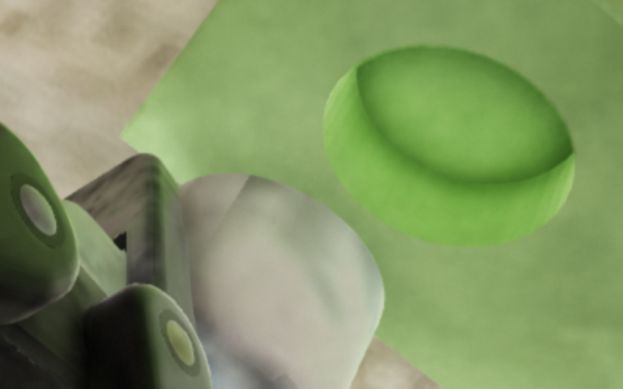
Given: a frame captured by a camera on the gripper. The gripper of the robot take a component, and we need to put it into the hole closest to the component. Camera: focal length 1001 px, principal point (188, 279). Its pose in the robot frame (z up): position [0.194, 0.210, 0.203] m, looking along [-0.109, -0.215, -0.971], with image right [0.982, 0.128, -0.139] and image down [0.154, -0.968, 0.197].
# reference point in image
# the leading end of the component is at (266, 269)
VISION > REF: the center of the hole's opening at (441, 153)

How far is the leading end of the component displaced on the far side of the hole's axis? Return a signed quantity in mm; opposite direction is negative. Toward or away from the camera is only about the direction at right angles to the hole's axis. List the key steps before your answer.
Leading end at (266, 269), hole at (441, 153)
Gap along the axis ≈ 21.6 mm
Pushed straight in, it lands at (326, 162)
Its miss has a component of 57.9 px away from the camera
Scale that way ≈ 5.56 px/mm
Offset = 57.9 / 5.56 = 10.4 mm
Final answer: 10.4
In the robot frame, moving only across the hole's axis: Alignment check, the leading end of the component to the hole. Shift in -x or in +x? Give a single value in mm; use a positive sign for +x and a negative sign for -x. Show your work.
Move right ≈ 13.0 mm, along [0.95, -0.30, 0.08]
Move away from the camera ≈ -10.4 mm, along [-0.18, -0.74, -0.65]
x: 13.0 × 0.95 + -10.4 × -0.18 = 14.2 mm
Final answer: 14.2
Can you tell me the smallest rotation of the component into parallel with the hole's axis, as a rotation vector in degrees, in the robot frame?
[1, 0, 0]
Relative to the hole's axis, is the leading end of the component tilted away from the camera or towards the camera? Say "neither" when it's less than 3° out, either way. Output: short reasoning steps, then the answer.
If it were straight, the component would be seen about 52° from end-on
It's seen about 51° from end-on
Its tail end leans 52 - 51 = 1° towards the camera, so its leading end points away from the camera
Final answer: neither
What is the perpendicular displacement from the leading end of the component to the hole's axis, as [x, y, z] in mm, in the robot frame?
[14.3, 3.8, 7.8]
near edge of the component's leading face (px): (300, 191)
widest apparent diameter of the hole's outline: 258 px
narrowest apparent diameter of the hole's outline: 194 px
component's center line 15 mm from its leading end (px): (217, 355)
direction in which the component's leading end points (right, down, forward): [0.43, -0.69, 0.59]
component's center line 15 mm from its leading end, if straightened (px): (217, 356)
